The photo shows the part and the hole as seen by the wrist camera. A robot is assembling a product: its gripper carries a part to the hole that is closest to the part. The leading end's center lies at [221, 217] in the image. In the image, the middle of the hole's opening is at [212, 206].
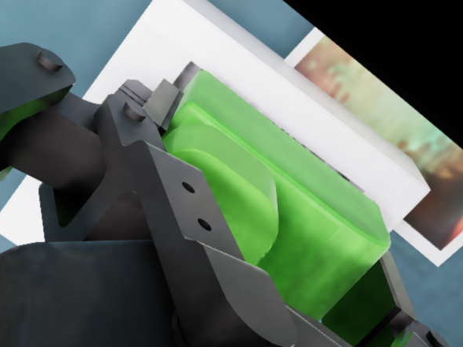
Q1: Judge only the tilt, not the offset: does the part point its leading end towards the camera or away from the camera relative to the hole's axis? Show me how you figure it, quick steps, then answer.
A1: If it were straight, the part would be seen about 27° from end-on
It's seen about 24° from end-on
Its tail end leans 27 - 24 = 3° towards the camera, so its leading end points away from the camera
Answer: away
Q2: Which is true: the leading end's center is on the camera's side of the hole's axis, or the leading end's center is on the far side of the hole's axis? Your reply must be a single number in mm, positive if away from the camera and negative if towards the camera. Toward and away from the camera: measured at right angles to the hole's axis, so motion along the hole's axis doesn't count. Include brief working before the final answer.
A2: Leading end at [221, 217], hole at [212, 206]
Gap along the axis ≈ 12.4 mm
Pushed straight in, it lands at [223, 199]
Its miss has a component of 8.8 px towards the camera
Scale that way ≈ 2.97 px/mm
Offset = 8.8 / 2.97 = 3.0 mm
Answer: -3.0
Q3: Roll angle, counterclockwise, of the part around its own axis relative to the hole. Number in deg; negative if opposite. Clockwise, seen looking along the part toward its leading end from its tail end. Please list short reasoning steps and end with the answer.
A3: Across its leading end, its midline runs from [134, 152] to [305, 280]
Matched to the hole, that would run from [133, 153] to [306, 279]
So it's rolled about 1° clockwise
Answer: -1
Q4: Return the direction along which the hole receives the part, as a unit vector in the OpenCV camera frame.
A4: [0.07, -0.31, 0.95]
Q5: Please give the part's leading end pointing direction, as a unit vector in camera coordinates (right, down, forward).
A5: [0.07, -0.26, 0.96]
